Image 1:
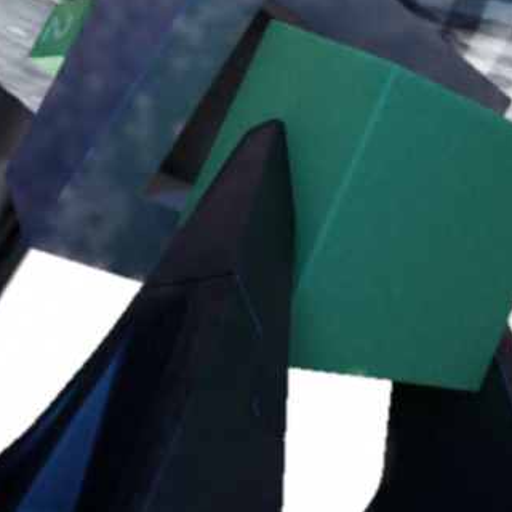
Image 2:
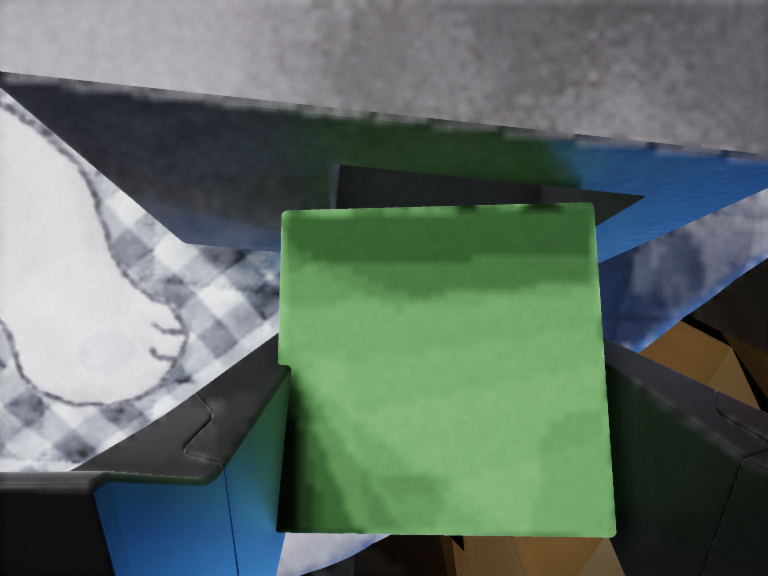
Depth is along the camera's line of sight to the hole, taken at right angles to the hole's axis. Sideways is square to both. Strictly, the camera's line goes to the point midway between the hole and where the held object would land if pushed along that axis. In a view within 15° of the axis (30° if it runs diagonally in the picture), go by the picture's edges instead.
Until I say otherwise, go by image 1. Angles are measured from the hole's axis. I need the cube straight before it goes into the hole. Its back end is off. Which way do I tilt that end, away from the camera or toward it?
Away from the camera.

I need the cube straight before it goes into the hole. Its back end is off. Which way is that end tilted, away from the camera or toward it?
Toward the camera.

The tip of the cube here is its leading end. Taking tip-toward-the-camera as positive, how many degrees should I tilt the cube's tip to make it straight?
5 degrees

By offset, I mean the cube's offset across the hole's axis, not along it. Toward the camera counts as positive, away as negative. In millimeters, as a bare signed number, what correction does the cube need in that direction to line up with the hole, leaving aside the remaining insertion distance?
4.6

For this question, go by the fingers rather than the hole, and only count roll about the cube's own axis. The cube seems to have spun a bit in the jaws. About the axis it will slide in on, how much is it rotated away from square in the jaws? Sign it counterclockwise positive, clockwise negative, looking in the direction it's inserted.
6°

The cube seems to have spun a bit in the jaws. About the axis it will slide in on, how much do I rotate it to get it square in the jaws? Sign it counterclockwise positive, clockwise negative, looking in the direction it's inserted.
-6°

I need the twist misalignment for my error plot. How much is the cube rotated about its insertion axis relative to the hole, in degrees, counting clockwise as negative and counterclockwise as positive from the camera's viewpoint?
8°

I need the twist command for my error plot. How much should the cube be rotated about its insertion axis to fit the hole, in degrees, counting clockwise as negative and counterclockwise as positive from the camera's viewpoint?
-8°
